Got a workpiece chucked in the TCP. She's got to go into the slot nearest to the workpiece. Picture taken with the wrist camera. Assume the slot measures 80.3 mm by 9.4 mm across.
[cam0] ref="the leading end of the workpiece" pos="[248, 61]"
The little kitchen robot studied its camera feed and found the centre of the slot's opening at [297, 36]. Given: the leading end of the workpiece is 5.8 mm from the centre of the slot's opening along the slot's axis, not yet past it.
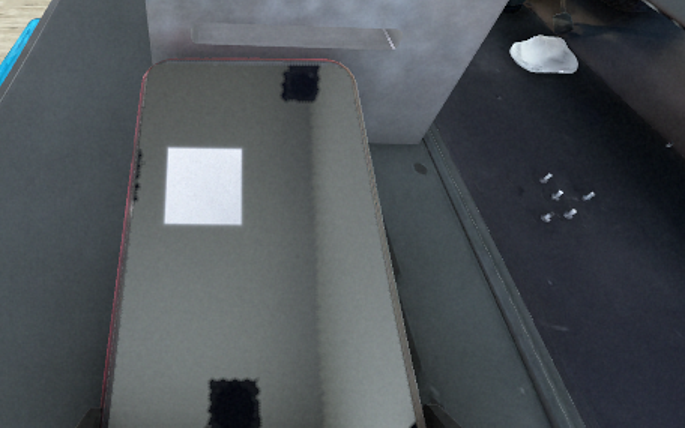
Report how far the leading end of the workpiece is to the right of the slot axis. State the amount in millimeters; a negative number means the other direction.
-19.7
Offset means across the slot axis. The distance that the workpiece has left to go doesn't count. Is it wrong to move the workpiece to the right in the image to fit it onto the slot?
No
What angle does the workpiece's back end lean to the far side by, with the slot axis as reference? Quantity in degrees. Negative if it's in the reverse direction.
15
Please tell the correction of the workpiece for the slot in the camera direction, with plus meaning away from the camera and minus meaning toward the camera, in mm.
-3.0 mm
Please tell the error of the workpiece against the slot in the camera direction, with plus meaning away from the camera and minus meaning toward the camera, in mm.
+3.0 mm
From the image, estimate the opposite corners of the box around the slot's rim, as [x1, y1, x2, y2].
[190, 22, 405, 50]
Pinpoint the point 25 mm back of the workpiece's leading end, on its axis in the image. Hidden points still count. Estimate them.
[251, 118]
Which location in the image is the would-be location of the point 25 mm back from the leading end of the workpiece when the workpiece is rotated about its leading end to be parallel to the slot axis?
[251, 106]
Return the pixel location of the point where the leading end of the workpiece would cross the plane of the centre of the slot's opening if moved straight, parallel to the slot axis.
[247, 52]
